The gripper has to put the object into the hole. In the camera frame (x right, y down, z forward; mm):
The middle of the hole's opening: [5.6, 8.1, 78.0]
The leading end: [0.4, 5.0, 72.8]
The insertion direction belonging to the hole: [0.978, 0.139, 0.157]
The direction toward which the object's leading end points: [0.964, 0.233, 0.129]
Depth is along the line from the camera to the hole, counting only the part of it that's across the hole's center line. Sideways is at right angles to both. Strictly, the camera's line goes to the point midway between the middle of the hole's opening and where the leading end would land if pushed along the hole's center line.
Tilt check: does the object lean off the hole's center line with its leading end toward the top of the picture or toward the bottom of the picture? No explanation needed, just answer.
down
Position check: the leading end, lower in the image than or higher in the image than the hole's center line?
higher
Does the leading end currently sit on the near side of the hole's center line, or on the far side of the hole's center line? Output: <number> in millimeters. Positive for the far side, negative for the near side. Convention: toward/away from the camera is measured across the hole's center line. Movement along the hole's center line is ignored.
-4.5
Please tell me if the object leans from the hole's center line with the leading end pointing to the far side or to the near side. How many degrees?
near side, 1 deg
